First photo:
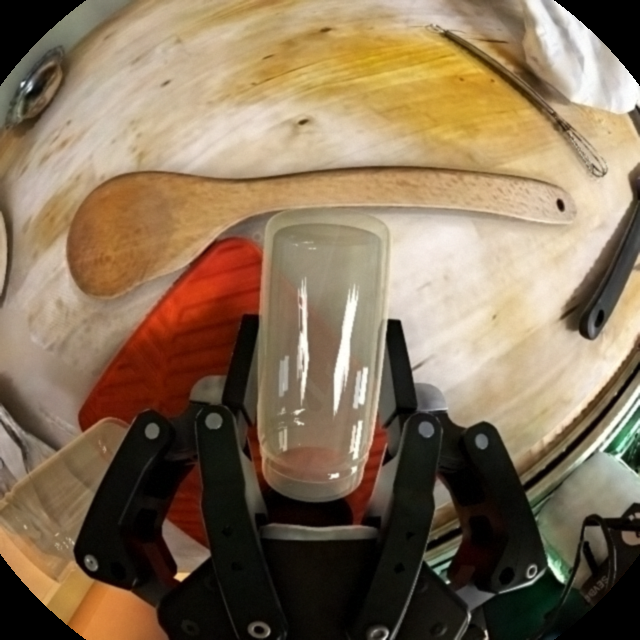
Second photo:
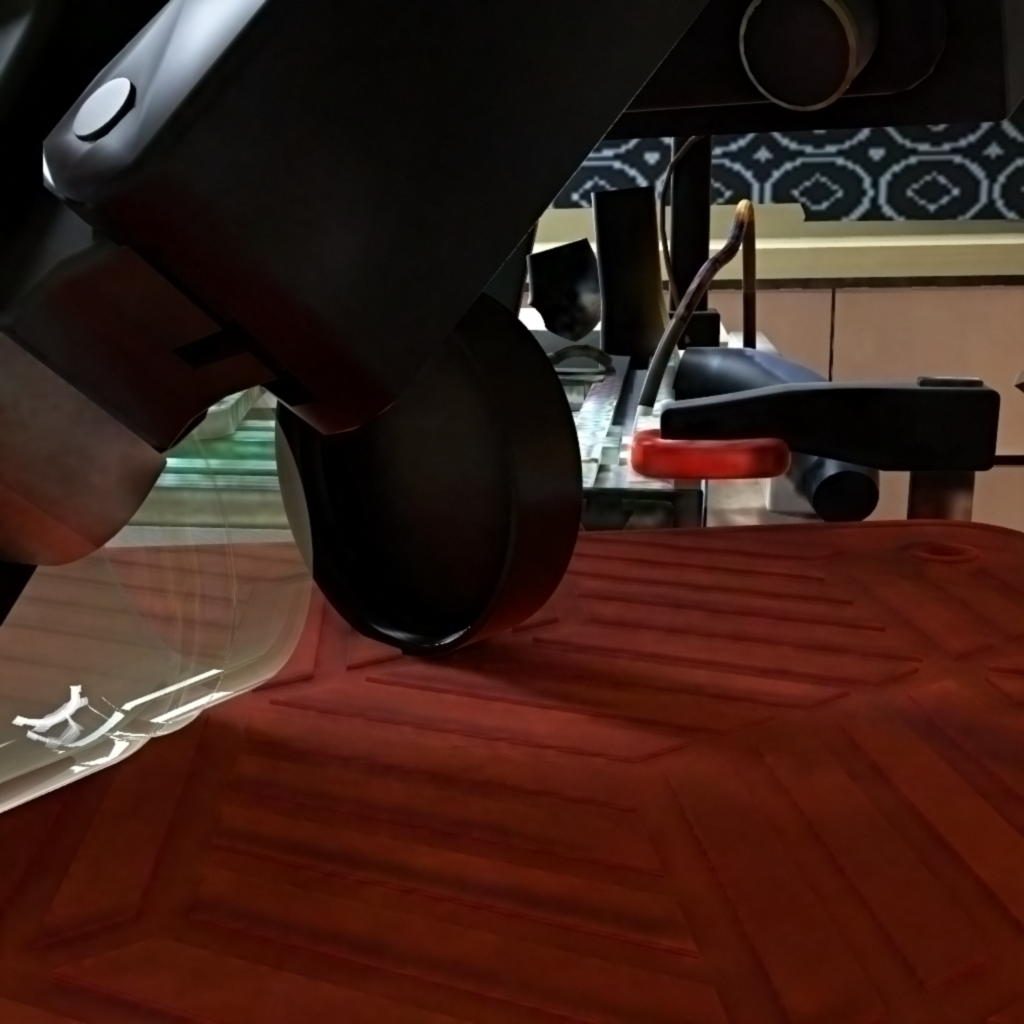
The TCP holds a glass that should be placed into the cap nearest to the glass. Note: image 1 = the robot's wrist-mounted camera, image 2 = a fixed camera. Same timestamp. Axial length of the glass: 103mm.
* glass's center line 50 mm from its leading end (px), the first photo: [320, 363]
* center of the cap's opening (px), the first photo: [304, 511]

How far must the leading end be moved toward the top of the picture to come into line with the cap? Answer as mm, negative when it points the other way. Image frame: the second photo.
0

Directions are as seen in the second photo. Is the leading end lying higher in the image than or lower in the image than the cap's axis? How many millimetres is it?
0 mm

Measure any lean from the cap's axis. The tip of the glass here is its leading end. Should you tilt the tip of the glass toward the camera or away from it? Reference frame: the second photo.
toward

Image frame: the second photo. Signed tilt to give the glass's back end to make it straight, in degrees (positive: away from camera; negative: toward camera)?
+4.5°

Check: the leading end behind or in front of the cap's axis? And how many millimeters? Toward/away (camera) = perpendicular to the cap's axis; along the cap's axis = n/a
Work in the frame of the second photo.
0 mm

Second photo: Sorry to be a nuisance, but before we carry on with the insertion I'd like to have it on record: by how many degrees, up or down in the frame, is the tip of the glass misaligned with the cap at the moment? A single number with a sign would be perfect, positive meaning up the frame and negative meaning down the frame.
+3.0°

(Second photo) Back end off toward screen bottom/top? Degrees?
Toward screen bottom, 3.0°
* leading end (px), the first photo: [312, 469]
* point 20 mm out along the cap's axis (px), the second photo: [258, 500]
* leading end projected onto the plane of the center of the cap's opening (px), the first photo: [304, 512]
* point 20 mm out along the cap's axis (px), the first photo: [309, 484]
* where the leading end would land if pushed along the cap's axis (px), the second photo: [383, 471]
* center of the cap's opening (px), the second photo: [383, 474]
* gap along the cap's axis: 30 mm
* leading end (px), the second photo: [185, 511]
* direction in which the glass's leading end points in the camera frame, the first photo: [-0.07, 0.99, 0.10]
